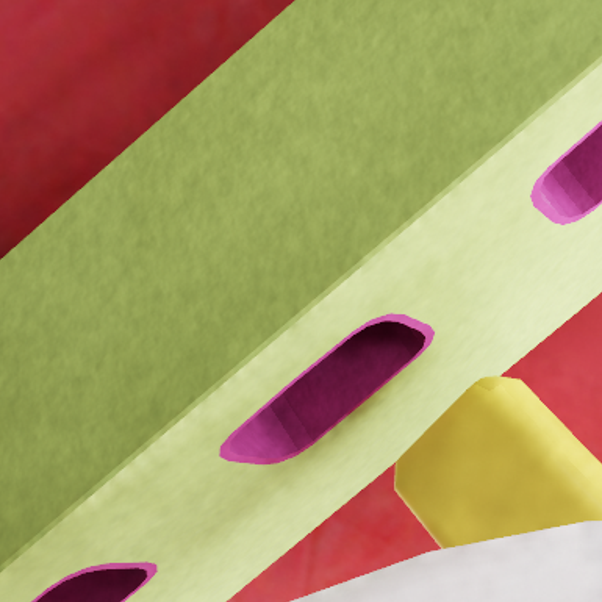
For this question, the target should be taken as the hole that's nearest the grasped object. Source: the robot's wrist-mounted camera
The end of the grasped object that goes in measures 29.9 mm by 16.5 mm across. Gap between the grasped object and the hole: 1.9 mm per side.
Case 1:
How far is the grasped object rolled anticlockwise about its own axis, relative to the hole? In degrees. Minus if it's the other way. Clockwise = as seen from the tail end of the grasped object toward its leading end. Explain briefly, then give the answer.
Across its leading end, its midline runs from (399, 467) to (495, 371)
Matched to the hole, that would run from (395, 468) to (498, 371)
So it's rolled about 7° anticlockwise
So: 7

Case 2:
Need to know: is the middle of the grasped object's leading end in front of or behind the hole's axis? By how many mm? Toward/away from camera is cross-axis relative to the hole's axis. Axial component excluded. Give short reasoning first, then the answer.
Leading end at (446, 419), hole at (330, 392)
Gap along the axis ≈ 12.1 mm
Pushed straight in, it lands at (408, 365)
Its miss has a component of 18.8 px away from the viewer
Scale that way ≈ 2.5 px/mm
Offset = 18.8 / 2.5 = 7.5 mm
So: Behind, 7.5 mm

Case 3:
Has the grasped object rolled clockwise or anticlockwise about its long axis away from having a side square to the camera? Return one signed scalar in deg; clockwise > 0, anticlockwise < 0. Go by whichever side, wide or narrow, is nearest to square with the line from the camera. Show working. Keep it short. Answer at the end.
Across its leading end, its midline runs from (399, 467) to (495, 371)
Square to the camera, that would run from (389, 467) to (501, 373)
So it's rolled about 22° anticlockwise
So: -22

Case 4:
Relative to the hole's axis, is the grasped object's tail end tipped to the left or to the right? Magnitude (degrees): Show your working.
Leading end at (446, 419)
20 mm back along its center line: (524, 508)
If it were straight, that would be at (512, 514)
The difference has a component of 13.9 px to the right
At about 6.16 px/mm, that's 13.9 / 6.16 = 2.3 mm
Its tail end leans asin(2.3 / 20) = 7° that way, so its leading end points to the left
So: Right, 7°

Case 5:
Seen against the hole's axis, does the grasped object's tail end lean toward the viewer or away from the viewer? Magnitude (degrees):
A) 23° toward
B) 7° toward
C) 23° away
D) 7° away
D

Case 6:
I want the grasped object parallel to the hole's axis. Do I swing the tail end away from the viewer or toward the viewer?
Toward
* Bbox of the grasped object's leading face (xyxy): [389, 371, 501, 469]
